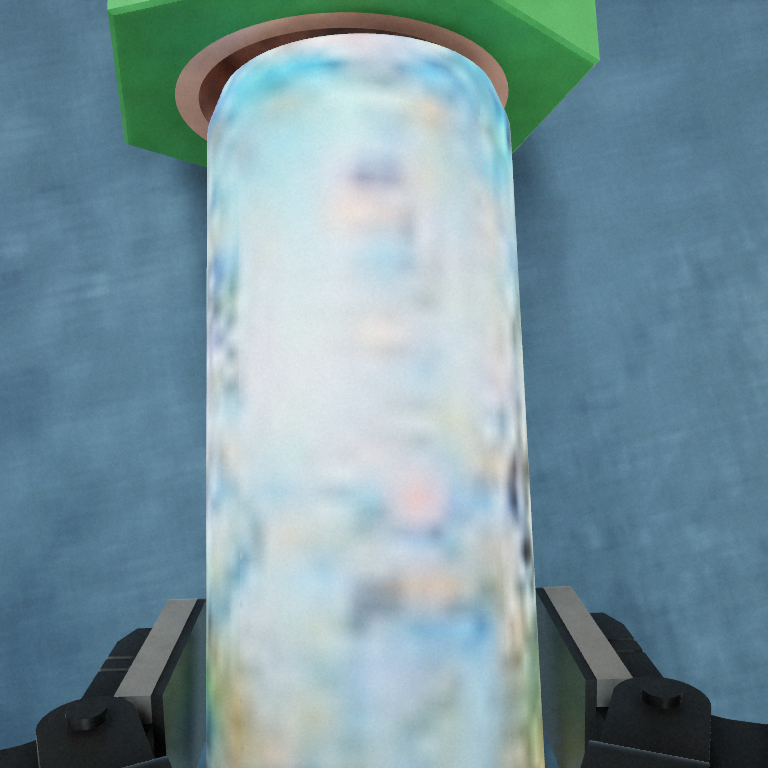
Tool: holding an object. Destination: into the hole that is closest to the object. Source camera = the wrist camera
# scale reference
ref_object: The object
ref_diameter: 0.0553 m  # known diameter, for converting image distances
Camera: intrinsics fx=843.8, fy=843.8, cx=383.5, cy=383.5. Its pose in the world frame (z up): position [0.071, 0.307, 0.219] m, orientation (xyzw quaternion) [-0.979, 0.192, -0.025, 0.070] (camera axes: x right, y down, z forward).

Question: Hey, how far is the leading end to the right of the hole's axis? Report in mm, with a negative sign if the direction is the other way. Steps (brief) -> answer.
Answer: Leading end at (358,107), hole at (343,107)
Gap along the axis ≈ 4.6 mm
Pushed straight in, it lands at (358,84)
Its miss has a component of 15.4 px to the right
Scale that way ≈ 5.19 px/mm
Offset = 15.4 / 5.19 = 3.0 mm
=> 3.0
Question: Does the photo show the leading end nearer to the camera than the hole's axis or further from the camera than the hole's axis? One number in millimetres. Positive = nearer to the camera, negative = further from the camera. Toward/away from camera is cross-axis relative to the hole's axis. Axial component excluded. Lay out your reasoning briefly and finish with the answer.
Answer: Leading end at (358,107), hole at (343,107)
Gap along the axis ≈ 4.6 mm
Pushed straight in, it lands at (358,84)
Its miss has a component of 23.2 px nearer to the camera
Scale that way ≈ 2.51 px/mm
Offset = 23.2 / 2.51 = 9.2 mm
=> 9.2
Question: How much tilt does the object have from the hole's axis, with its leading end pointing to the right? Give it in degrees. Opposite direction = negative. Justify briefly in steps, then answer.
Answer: Leading end at (358,107)
50 mm back along its center line: (365,371)
If it were straight, that would be at (367,371)
The difference has a component of 2.1 px to the left
At about 5.62 px/mm, that's 2.1 / 5.62 = 0.4 mm
Its back end leans asin(0.4 / 50) = 0° that way
=> 0
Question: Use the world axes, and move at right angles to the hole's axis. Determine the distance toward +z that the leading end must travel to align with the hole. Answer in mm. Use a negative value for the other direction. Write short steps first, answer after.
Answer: Move to the right ≈ -3.0 mm, along [0.94, -0.35, 0.00]
Move further from the camera ≈ 9.2 mm, along [0.00, 0.00, -1.00]
z: -3.0 × 0.0 + 9.2 × -1.0 = -9.2 mm
=> -9.2
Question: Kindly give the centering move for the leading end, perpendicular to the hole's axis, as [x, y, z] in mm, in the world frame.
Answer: [-2.8, 1.0, -9.2]
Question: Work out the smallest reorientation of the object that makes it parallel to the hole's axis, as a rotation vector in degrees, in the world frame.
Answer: [0, 0, 0]
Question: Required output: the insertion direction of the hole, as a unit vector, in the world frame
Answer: [0.35, 0.94, 0.00]
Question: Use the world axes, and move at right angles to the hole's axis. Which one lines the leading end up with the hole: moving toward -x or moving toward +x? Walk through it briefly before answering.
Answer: Move to the right ≈ -3.0 mm, along [0.94, -0.35, 0.00]
Move further from the camera ≈ 9.2 mm, along [0.00, 0.00, -1.00]
x: -3.0 × 0.94 + 9.2 × 0.0 = -2.8 mm
=> -x
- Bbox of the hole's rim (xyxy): [198, 27, 484, 164]
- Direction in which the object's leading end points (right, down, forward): [-0.03, -0.99, 0.15]
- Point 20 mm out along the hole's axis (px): (346,204)
